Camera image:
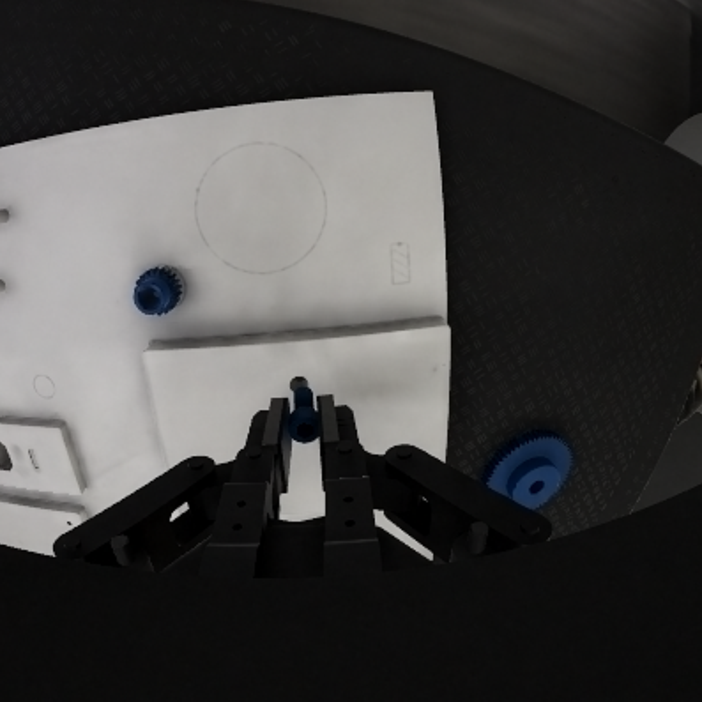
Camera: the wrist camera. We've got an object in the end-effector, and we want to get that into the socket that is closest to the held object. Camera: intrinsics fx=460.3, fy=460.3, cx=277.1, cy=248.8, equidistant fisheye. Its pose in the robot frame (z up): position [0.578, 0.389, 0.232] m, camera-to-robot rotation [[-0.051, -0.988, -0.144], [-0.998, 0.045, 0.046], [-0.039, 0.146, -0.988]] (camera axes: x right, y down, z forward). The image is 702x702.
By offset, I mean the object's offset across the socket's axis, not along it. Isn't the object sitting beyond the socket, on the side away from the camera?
No

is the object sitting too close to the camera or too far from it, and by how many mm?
too close to the camera, 4.1 mm

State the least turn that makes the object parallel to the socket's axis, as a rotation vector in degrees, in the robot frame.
[0, 4, 0]

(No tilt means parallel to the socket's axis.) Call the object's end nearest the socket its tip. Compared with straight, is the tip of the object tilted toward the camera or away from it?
The tip is tilted 4° toward the camera.

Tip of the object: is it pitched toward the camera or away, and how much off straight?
Toward, 4°

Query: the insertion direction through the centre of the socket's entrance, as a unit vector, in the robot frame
[0.00, 0.00, -1.00]

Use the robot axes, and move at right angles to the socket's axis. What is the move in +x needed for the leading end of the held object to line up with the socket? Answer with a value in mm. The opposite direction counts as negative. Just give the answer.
-4.1

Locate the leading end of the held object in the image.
(303, 393)

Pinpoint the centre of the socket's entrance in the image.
(299, 385)

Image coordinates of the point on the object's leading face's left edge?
(293, 393)

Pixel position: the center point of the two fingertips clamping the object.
(304, 424)

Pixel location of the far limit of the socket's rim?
(299, 393)

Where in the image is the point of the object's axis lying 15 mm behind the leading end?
(304, 411)

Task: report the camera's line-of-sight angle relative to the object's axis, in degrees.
31

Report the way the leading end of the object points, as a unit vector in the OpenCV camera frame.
[0.03, -0.22, 0.97]

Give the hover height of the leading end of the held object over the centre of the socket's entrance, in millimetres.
17.8

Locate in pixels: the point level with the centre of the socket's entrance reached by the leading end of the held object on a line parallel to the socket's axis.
(302, 377)
